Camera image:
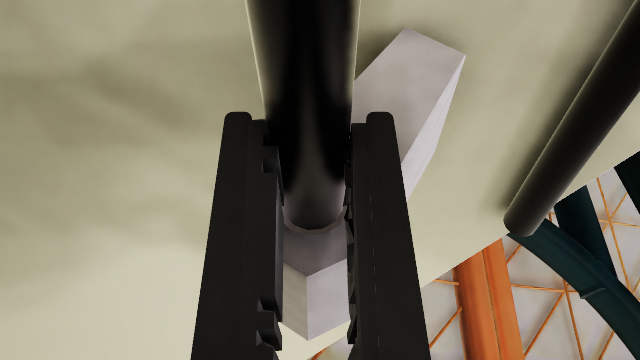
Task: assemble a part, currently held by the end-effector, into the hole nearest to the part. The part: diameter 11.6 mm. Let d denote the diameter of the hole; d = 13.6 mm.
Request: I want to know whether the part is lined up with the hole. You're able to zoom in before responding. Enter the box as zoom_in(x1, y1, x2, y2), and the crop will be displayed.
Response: zoom_in(160, 0, 490, 330)
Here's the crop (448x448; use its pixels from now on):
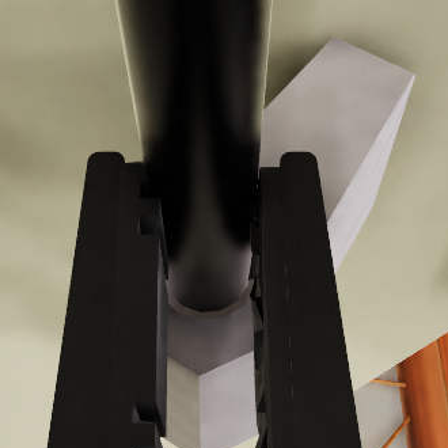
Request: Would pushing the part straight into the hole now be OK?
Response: Not yet. Swing the part's tail end 6° farther from the camera, pivoting on its leading end. Then guide it straight in.
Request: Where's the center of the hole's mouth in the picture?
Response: (206, 273)
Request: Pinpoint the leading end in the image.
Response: (206, 271)
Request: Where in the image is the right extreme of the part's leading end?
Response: (250, 270)
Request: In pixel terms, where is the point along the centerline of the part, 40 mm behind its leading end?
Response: (198, 89)
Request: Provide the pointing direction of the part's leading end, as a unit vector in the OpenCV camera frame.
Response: [0.01, 0.42, 0.91]
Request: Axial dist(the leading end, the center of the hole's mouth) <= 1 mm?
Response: yes
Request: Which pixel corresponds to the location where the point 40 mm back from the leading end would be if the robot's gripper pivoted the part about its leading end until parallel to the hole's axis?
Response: (206, 51)
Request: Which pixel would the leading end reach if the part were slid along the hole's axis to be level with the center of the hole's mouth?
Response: (206, 274)
